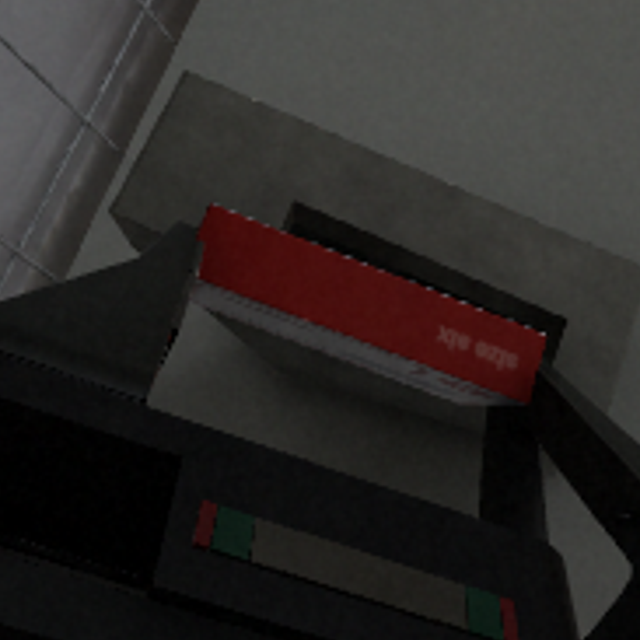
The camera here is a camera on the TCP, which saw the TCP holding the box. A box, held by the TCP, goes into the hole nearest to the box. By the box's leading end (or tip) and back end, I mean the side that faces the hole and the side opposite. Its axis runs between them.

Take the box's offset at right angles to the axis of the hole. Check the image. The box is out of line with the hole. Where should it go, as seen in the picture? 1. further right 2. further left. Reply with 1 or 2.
1
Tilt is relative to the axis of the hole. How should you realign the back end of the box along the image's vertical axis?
Tilt it up
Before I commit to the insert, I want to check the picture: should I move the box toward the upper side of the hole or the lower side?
Move it toward the upper side in the picture.
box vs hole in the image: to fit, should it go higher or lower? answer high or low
high
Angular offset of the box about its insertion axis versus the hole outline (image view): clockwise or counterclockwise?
counterclockwise
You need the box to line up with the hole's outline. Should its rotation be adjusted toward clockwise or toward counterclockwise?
It should be adjusted toward clockwise.
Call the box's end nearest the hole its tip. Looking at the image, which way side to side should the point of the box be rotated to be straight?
Right
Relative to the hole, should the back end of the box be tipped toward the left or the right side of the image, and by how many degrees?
Toward the left side, 9.9 degrees
